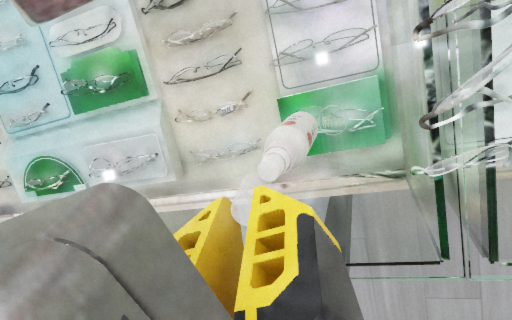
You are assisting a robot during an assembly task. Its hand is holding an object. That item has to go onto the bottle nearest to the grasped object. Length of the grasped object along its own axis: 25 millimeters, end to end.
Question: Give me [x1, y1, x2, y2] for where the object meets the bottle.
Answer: [200, 130, 300, 230]
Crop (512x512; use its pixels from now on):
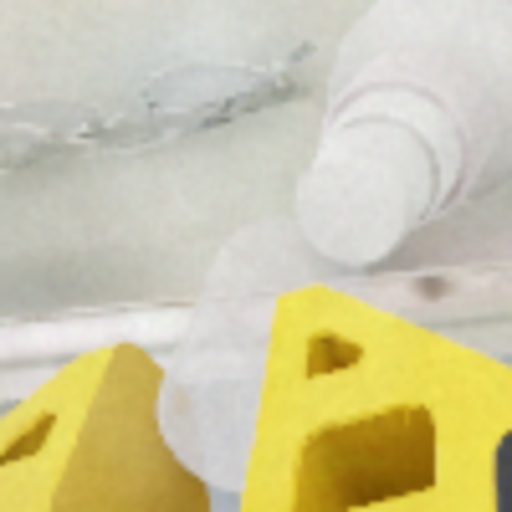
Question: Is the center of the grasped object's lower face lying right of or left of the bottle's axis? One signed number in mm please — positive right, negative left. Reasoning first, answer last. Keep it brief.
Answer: Leading end at x=290, y=288, bottle at x=349, y=212
Gap along the axis ≈ 8.0 mm
Pushed straight on, it lands at x=311, y=260
Its miss has a component of 37.8 px left
Scale that way ≈ 9.21 px/mm
Offset = 37.8 / 9.21 = 4.1 mm
Answer: -4.1
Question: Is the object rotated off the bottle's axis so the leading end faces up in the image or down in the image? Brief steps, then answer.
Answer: Leading end at x=290, y=288
20 mm back along its center line: x=251, y=397
If it were straight, that would be at x=227, y=370
The difference has a component of 25.2 px down in the image
At about 9.97 px/mm, that's 25.2 / 9.97 = 2.5 mm
Its back end leans asin(2.5 / 20) = 7° that way, so its leading end points up in the image
Answer: Up
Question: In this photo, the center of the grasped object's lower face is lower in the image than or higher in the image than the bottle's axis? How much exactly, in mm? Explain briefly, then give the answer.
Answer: Leading end at x=290, y=288, bottle at x=349, y=212
Gap along the axis ≈ 8.0 mm
Pushed straight on, it lands at x=311, y=260
Its miss has a component of 52.1 px down in the image
Scale that way ≈ 8.87 px/mm
Offset = 52.1 / 8.87 = 5.9 mm
Answer: 5.9 mm lower
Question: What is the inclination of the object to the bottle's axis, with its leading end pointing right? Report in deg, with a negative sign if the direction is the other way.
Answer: -6
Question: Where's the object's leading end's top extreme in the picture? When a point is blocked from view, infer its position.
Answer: x=288, y=217
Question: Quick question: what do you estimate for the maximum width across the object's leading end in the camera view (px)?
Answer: 161
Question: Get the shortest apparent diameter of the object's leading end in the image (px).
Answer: 136
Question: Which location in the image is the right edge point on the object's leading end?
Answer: x=370, y=293
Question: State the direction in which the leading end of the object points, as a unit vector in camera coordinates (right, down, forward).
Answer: [0.18, -0.42, 0.89]
